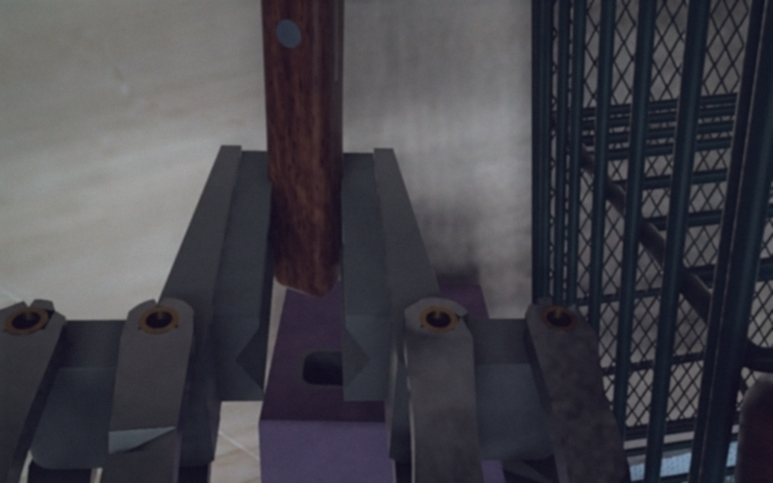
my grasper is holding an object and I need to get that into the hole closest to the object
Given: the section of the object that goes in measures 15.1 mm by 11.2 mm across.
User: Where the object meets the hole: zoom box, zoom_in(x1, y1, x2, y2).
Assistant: zoom_in(90, 10, 550, 470)
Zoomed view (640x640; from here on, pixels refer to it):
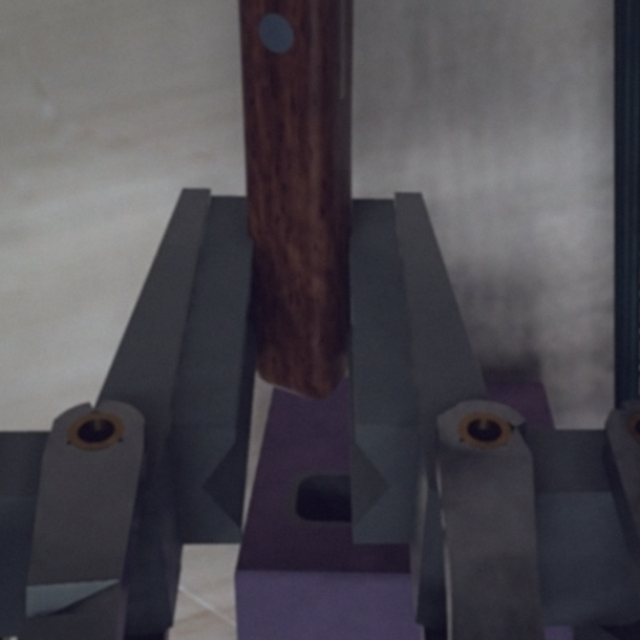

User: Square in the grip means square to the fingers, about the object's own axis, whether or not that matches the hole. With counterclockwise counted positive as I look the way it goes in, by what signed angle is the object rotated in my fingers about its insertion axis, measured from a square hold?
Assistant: -29°

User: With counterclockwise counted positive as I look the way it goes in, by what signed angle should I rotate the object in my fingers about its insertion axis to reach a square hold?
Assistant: 29°

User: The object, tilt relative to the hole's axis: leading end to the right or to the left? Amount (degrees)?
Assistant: 0°

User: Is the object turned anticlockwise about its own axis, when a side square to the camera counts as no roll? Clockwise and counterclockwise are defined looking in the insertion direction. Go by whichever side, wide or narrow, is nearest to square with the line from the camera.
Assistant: No

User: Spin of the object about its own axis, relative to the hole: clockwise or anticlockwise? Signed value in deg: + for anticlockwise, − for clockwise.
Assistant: -25

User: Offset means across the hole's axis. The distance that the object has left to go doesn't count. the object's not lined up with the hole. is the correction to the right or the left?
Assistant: to the right

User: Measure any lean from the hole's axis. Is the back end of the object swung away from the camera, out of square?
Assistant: No

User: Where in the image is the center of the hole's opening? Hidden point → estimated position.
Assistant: [346, 498]

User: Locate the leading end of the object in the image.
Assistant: [301, 381]

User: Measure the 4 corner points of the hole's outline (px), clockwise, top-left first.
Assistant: [299, 474], [395, 476], [395, 523], [293, 520]

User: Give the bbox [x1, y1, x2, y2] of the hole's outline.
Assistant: [293, 474, 395, 523]

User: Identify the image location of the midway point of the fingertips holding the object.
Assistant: [303, 258]

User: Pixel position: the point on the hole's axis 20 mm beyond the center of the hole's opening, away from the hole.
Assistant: [347, 403]

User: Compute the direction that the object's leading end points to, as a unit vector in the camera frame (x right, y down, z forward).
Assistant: [-0.05, 0.81, 0.58]

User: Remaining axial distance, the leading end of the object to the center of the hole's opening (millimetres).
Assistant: 25 mm

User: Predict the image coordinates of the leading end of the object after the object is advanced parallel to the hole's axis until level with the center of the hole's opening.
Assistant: [302, 500]

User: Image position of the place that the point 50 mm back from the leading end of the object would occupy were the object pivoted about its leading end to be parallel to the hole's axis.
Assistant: [298, 89]

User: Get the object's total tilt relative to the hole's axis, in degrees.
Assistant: 10°
